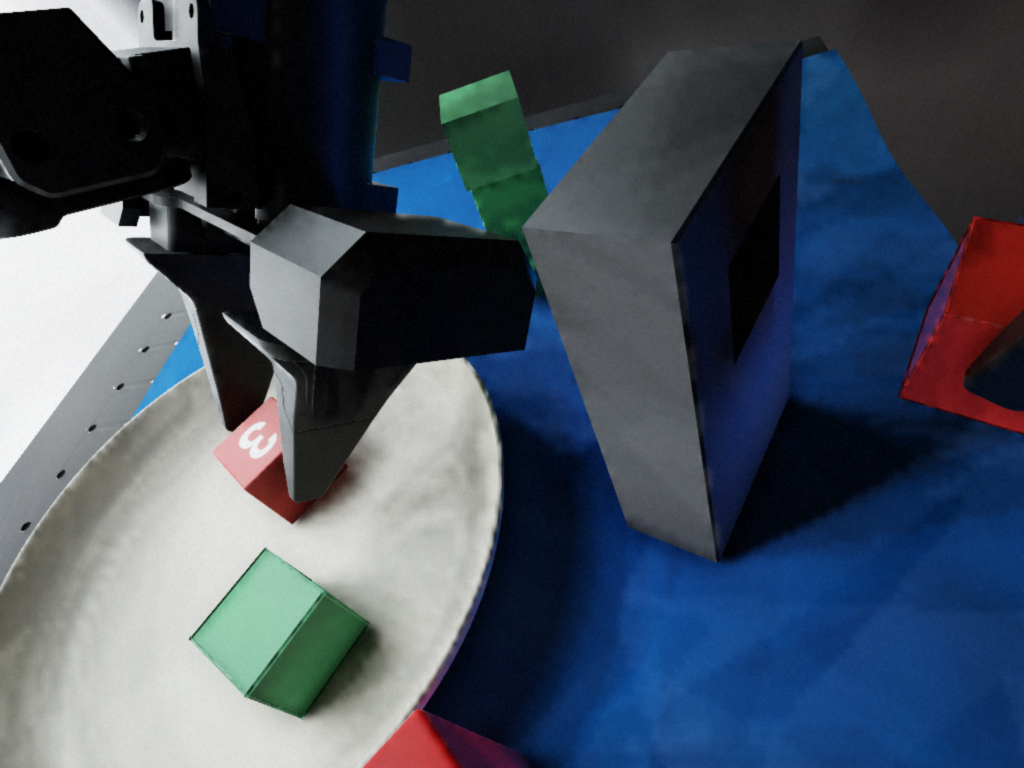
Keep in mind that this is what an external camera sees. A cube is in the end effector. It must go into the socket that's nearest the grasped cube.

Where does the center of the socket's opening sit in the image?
[756, 271]
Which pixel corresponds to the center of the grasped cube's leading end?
[934, 309]
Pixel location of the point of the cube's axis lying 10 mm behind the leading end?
[989, 322]
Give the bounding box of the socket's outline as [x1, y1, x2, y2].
[728, 172, 780, 366]
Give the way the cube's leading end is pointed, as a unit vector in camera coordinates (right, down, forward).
[-0.83, -0.33, 0.45]
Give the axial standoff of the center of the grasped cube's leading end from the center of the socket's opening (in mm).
32.5 mm
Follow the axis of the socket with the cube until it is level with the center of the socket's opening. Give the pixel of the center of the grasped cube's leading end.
[776, 288]
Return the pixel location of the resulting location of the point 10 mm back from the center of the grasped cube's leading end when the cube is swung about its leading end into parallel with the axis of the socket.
[992, 317]
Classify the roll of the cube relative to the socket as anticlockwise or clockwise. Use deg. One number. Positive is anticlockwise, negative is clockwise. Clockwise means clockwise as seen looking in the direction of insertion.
1
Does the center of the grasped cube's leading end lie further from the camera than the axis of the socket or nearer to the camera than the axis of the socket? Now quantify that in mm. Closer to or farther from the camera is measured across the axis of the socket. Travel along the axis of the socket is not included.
further, 21.8 mm
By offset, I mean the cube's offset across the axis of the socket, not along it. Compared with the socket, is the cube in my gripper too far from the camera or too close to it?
It's too far from the camera.
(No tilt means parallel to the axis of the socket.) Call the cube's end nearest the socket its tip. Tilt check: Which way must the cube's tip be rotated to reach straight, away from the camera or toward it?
The tip must be rotated 5° away from the camera.
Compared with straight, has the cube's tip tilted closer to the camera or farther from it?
Closer to the camera.
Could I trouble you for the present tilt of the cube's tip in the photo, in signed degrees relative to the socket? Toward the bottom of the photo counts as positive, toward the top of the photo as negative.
-6°
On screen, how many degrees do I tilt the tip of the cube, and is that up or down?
6°, down
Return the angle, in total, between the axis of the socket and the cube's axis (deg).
8°
